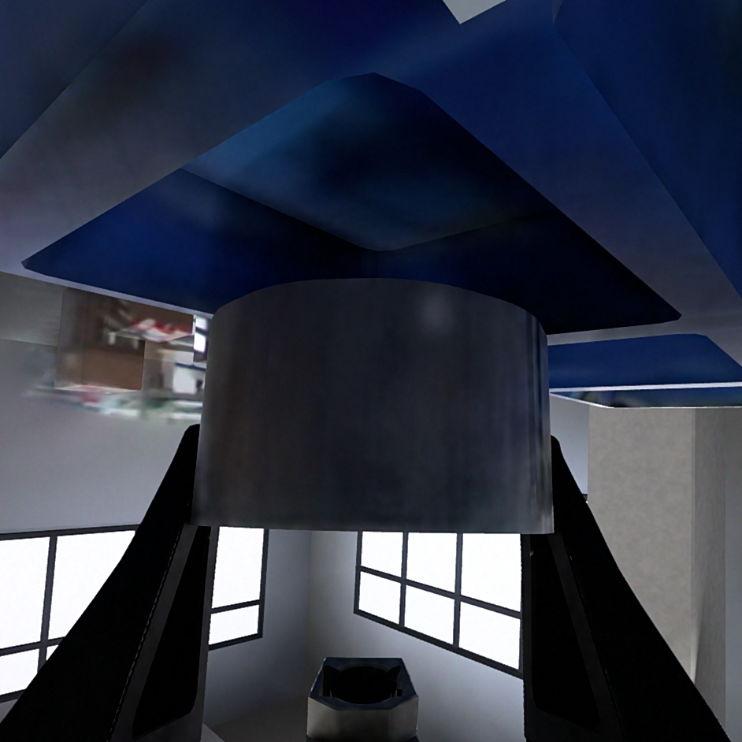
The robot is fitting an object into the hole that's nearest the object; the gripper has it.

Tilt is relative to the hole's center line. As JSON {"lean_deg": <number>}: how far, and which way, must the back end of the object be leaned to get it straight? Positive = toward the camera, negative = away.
{"lean_deg": -8}
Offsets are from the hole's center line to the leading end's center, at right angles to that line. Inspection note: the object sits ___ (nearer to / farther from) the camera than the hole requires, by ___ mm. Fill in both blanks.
Farther from, 8.1 mm
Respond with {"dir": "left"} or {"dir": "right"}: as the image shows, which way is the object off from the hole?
{"dir": "right"}
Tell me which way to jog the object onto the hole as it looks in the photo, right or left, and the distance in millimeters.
Left, 1.6 millimeters
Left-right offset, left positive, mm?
-1.6 mm
